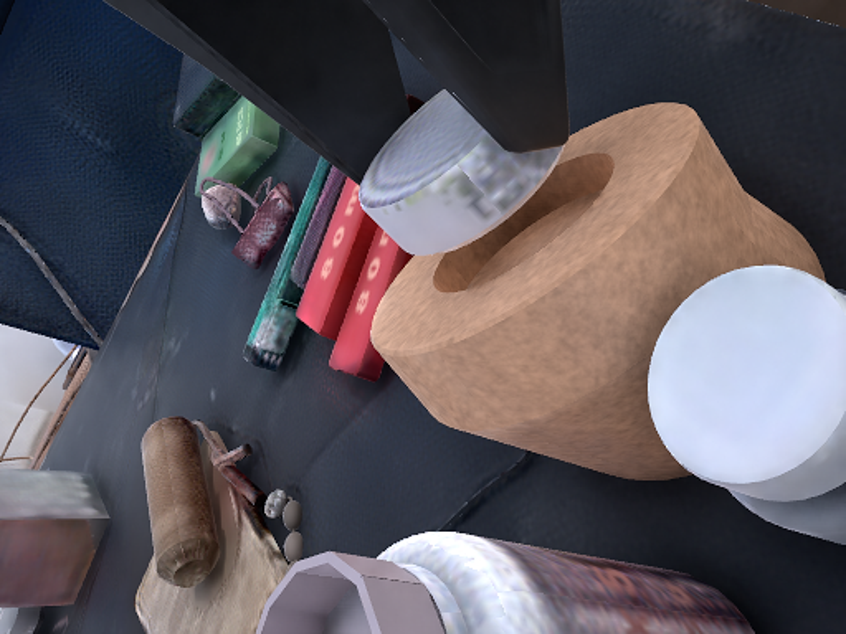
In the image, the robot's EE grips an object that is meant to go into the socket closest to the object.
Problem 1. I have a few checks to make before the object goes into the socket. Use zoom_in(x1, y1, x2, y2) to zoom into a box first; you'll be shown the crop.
zoom_in(380, 50, 700, 370)
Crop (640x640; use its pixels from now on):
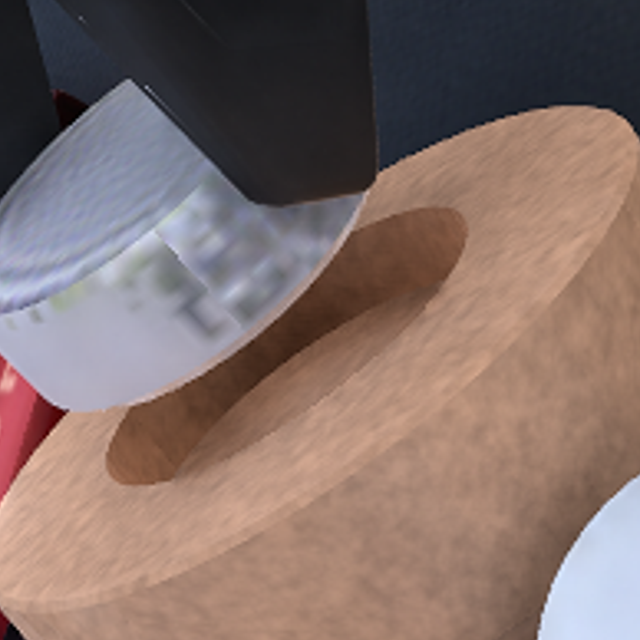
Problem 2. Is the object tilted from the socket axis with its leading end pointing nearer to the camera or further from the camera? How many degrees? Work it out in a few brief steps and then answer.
If it were straight, the object would be seen about 77° from end-on
It's seen about 68° from end-on
Its rear end leans 77 - 68 = 9° nearer to the camera, so its leading end points further from the camera
Answer: 9° further
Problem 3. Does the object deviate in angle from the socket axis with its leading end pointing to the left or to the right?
Right
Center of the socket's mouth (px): (277, 343)
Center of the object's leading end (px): (208, 270)
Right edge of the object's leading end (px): (376, 131)
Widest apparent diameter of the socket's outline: 437 px
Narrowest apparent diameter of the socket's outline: 127 px
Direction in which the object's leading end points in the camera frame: [0.62, 0.64, 0.44]
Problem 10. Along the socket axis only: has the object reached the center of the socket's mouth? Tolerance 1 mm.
No
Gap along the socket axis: 8.7 mm
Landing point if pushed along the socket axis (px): (264, 345)
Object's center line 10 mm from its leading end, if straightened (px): (142, 179)
